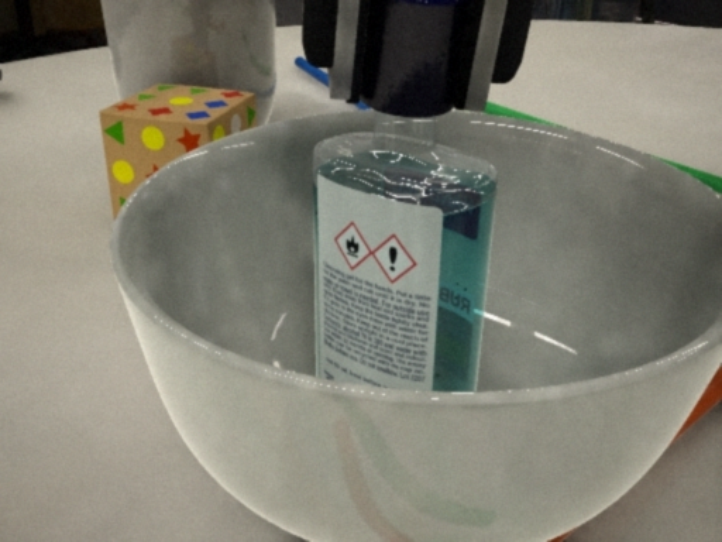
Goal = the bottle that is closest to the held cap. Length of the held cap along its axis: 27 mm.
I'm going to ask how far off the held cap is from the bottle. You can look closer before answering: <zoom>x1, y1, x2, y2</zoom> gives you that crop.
<zoom>310, 0, 540, 230</zoom>
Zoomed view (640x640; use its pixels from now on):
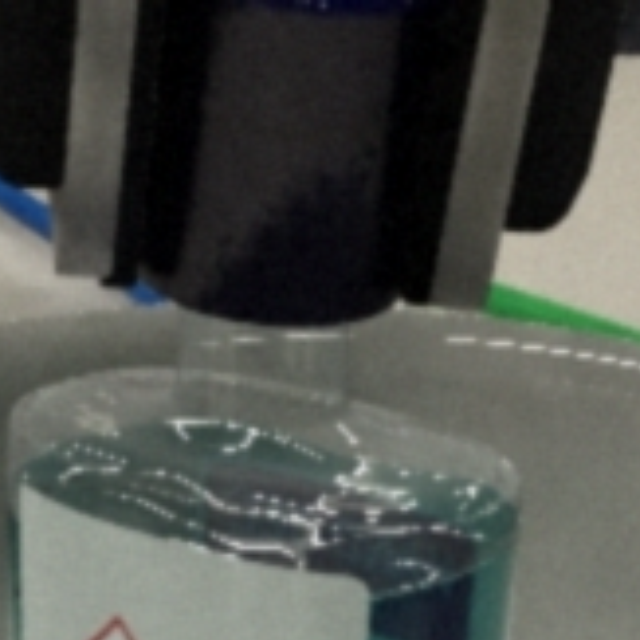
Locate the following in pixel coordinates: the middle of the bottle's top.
[258, 398]
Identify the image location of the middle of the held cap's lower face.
[266, 272]
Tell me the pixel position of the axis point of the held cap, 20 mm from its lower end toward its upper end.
[295, 37]
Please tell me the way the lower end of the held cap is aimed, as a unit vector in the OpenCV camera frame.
[-0.08, 0.82, 0.56]
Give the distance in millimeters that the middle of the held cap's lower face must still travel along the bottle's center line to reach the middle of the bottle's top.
11.9 mm
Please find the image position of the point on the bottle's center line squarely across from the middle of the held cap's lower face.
[263, 266]
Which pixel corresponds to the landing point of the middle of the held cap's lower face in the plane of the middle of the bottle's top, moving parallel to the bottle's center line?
[261, 405]
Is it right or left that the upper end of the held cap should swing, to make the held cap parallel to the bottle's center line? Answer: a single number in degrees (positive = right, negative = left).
-4
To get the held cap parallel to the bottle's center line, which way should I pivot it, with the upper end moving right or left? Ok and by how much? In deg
Left, 4°
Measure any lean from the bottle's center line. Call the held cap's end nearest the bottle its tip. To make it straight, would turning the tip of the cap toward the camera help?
Yes
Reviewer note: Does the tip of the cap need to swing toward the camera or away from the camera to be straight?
The tip needs to swing 5° toward the camera.
